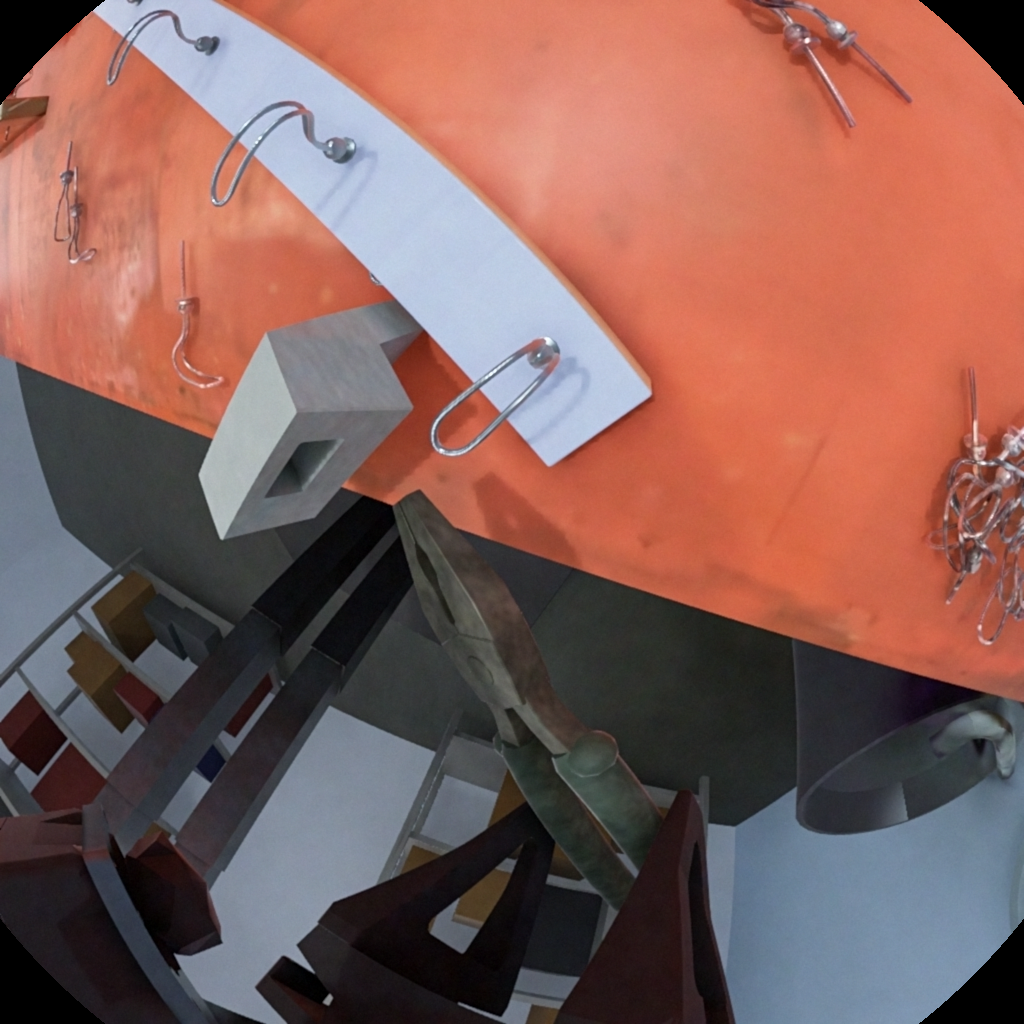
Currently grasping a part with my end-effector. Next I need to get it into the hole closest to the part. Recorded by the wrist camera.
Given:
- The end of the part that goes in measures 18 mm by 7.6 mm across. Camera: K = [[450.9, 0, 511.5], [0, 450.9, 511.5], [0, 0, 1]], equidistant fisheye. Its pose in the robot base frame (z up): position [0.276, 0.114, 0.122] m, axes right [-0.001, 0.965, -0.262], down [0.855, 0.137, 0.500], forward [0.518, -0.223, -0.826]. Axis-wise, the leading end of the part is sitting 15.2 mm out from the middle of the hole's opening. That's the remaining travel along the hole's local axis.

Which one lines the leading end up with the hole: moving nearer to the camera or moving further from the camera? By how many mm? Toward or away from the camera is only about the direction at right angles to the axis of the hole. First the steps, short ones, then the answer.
Leading end at (405, 497), hole at (302, 469)
Gap along the axis ≈ 15.2 mm
Pushed straight in, it lands at (378, 443)
Its miss has a component of 11.0 px further from the camera
Scale that way ≈ 1.7 px/mm
Offset = 11.0 / 1.7 = 6.5 mm
Answer: Nearer, 6.5 mm

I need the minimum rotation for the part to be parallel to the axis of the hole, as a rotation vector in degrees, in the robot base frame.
[3, -7, 6]

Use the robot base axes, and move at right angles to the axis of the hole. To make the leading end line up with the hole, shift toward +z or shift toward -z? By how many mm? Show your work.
Move to the right ≈ -18.8 mm, along [-0.24, 0.69, -0.68]
Move further from the camera ≈ -6.5 mm, along [0.70, -0.36, -0.62]
z: -18.8 × -0.68 + -6.5 × -0.62 = 16.8 mm
Answer: +z, 16.8 mm

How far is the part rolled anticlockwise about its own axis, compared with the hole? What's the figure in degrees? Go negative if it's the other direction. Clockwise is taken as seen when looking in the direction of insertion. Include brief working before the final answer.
Across its leading end, its midline runs from (397, 501) to (413, 493)
Matched to the hole, that would run from (399, 499) to (412, 494)
So it's rolled about 18° anticlockwise
Answer: 18

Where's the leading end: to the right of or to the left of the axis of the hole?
Right

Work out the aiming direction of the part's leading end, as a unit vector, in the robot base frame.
[-0.78, -0.56, -0.28]

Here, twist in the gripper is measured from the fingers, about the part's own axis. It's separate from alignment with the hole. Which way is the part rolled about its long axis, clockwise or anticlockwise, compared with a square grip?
Anticlockwise

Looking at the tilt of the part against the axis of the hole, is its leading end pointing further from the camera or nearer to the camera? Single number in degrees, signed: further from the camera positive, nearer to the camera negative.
-10

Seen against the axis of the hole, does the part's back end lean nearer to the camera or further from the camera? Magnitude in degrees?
Further, 10°

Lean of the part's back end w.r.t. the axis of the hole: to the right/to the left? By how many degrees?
Right, 1°
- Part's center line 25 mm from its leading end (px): (456, 591)
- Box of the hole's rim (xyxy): [263, 438, 345, 499]
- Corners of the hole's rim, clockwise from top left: (300, 442), (345, 438), (303, 491), (263, 499)
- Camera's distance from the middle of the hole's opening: 10.5 cm
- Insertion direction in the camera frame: [-0.50, -0.86, 0.12]
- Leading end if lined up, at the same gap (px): (328, 528)
